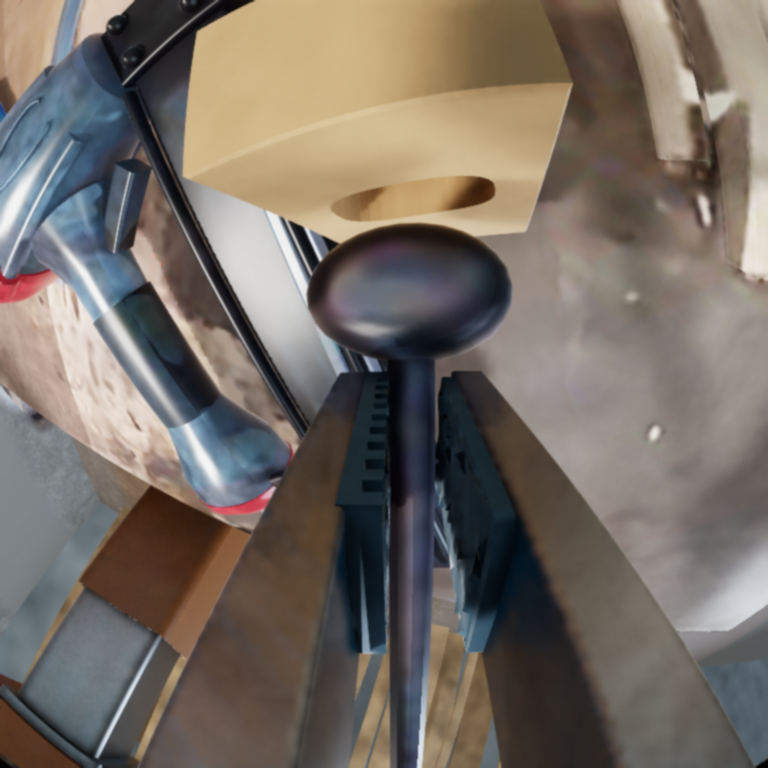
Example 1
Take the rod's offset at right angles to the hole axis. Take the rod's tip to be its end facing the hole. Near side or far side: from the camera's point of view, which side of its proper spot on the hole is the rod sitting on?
Near side

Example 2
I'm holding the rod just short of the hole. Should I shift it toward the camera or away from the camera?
I should shift it away from the camera.

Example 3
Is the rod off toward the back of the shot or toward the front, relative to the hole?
Toward the front

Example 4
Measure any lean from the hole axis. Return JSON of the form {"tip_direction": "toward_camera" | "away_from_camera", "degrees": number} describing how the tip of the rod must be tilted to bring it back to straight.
{"tip_direction": "toward_camera", "degrees": 9.0}

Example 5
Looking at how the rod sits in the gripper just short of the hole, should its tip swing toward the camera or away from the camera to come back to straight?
Its tip should swing 9.0° toward the camera.

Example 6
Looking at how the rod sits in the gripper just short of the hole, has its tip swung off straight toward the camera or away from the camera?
Its tip has swung 9.0° away from the camera.

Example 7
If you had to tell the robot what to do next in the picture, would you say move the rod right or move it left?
I'd say move it right.

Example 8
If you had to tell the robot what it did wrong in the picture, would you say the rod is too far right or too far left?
I'd say it's too far left.

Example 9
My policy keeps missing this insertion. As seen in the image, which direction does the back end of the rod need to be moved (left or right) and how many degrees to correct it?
Right, 4.4 degrees
